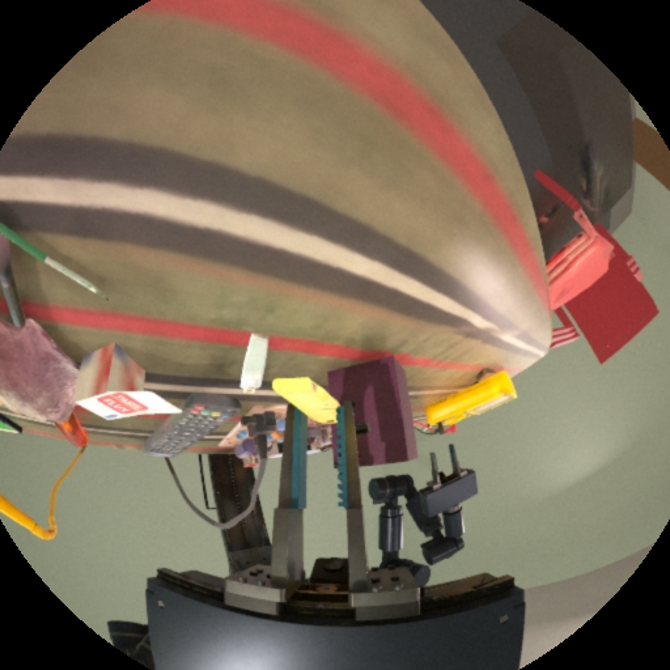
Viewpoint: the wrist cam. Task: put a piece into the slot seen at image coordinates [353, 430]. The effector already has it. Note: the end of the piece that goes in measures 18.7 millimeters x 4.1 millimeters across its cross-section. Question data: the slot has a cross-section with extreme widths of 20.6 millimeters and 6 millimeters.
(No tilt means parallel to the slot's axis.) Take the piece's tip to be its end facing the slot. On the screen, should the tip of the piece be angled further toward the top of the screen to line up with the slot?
Yes
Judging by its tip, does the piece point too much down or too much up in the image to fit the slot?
down
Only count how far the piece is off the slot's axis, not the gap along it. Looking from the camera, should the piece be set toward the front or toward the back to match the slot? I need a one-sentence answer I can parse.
It should be set toward the front.
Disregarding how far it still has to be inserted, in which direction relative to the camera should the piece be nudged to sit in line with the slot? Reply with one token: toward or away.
toward
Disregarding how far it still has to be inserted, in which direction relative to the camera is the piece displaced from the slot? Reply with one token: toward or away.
away
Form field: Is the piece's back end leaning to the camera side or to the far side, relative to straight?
The back end leans 17° to the camera side.
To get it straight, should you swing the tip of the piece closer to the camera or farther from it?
closer
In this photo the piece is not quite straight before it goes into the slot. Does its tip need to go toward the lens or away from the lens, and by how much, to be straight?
Toward the lens, 17°
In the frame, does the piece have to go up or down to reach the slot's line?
It has to go down in the frame.
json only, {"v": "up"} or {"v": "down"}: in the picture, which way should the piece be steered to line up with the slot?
{"v": "down"}
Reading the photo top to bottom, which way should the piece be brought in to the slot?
Toward the bottom
